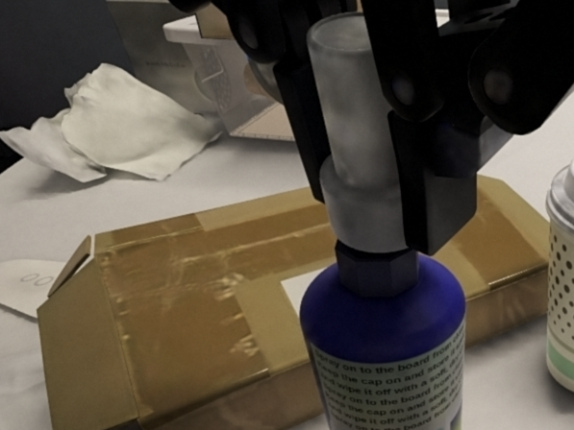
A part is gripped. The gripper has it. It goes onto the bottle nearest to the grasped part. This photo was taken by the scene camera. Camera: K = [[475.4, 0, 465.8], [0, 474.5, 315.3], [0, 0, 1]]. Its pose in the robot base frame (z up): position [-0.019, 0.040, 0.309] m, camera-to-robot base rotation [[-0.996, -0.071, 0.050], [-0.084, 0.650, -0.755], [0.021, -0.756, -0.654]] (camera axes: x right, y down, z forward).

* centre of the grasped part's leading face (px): (385, 215)
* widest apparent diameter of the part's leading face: 109 px
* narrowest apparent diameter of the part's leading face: 71 px
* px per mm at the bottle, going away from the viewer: 1.9
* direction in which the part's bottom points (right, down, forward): [-0.01, 0.61, 0.79]
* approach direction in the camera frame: [-0.02, 0.76, 0.65]
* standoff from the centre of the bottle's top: 7.6 mm
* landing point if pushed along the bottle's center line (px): (387, 239)
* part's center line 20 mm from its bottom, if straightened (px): (377, 140)

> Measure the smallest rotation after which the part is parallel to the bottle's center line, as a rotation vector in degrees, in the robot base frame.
[12, 0, 0]

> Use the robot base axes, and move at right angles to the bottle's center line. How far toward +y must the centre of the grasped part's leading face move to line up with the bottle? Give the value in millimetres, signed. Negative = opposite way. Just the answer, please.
-0.1

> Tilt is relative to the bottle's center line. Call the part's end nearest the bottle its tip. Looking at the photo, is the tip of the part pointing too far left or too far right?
It's pointing too far right.

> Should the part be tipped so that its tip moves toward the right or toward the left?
Its tip should move toward the left.

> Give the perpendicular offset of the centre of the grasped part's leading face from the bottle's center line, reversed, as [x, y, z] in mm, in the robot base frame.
[3.0, -0.1, 0.0]

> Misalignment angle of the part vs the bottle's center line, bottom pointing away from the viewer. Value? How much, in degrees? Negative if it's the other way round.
+11

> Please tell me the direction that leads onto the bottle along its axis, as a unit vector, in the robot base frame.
[0.00, 0.00, -1.00]
